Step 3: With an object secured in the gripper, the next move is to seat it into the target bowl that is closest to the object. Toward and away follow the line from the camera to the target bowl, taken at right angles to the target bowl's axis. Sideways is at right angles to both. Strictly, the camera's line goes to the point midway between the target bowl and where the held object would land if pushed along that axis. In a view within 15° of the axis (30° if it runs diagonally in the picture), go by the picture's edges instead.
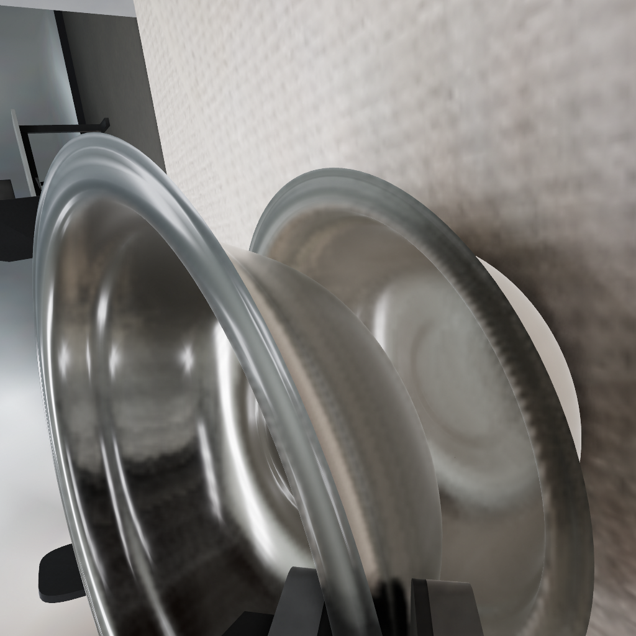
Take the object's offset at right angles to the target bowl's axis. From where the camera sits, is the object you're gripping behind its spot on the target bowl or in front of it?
In front
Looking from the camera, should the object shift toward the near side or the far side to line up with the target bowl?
Far side
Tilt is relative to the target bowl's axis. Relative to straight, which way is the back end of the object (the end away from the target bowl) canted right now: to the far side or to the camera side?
Camera side
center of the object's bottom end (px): x=309, y=442
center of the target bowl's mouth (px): x=343, y=425
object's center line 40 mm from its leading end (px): x=149, y=510
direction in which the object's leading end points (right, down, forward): [0.75, -0.15, 0.64]
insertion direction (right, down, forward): [0.85, -0.22, 0.48]
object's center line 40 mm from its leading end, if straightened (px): x=141, y=510
